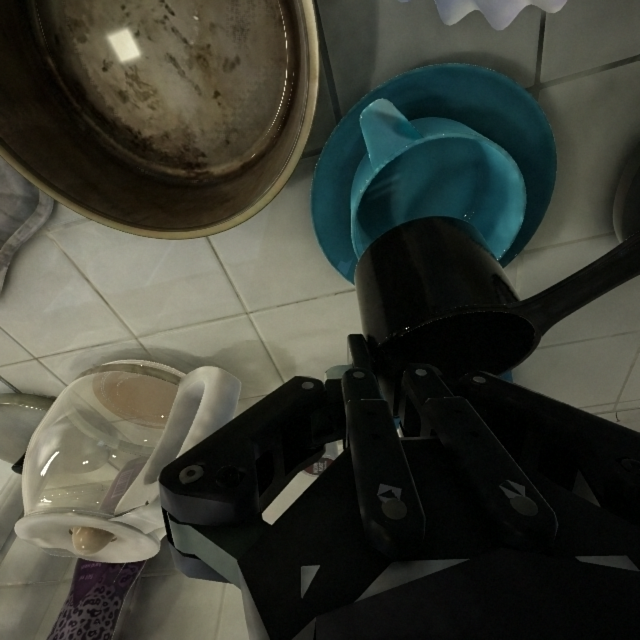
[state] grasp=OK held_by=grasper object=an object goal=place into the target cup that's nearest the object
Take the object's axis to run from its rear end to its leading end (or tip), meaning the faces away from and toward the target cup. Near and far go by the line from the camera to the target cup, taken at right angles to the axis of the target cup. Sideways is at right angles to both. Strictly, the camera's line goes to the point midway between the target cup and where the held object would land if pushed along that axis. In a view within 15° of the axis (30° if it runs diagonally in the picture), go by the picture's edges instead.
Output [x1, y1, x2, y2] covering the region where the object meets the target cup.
[250, 20, 640, 410]
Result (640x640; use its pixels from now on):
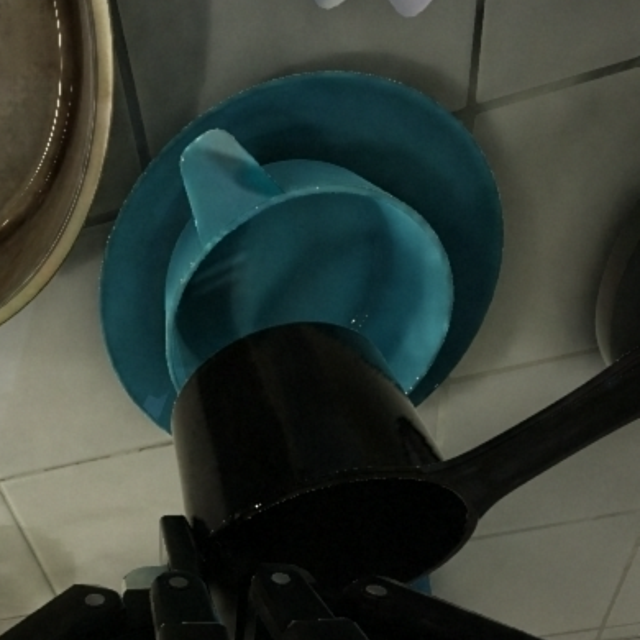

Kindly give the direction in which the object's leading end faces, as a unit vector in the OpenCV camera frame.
[-0.10, -0.80, 0.59]

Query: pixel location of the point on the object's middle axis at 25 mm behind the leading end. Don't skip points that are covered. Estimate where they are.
(294, 459)

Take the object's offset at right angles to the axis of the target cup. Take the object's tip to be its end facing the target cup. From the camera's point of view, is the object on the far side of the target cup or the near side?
The far side

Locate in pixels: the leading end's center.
(273, 402)

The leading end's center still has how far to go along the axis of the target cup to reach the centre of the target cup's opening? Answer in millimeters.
15.2 mm

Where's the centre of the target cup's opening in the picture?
(305, 338)

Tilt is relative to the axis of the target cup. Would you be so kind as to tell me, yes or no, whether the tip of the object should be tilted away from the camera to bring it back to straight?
Yes

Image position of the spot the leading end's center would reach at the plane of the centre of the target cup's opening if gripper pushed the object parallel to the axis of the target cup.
(265, 378)

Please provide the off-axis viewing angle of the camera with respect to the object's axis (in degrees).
49

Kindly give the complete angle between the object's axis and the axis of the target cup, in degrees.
14
